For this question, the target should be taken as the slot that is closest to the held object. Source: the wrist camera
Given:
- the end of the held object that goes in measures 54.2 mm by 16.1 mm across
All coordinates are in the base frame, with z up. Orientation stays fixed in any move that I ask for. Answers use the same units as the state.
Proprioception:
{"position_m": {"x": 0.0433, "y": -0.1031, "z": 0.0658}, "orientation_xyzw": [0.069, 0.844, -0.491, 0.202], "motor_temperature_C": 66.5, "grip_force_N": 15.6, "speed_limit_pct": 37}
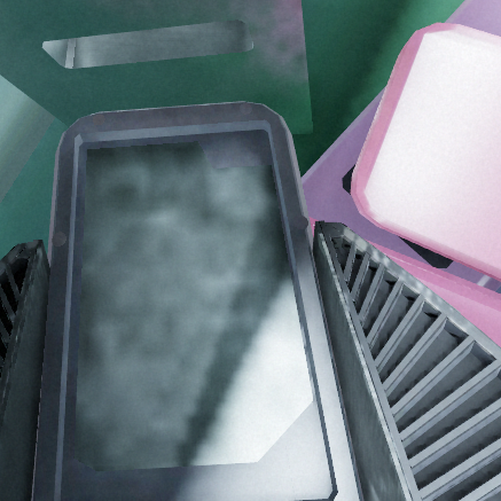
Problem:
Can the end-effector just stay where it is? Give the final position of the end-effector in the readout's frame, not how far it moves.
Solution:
{"x": 0.0433, "y": -0.1031, "z": 0.0658}
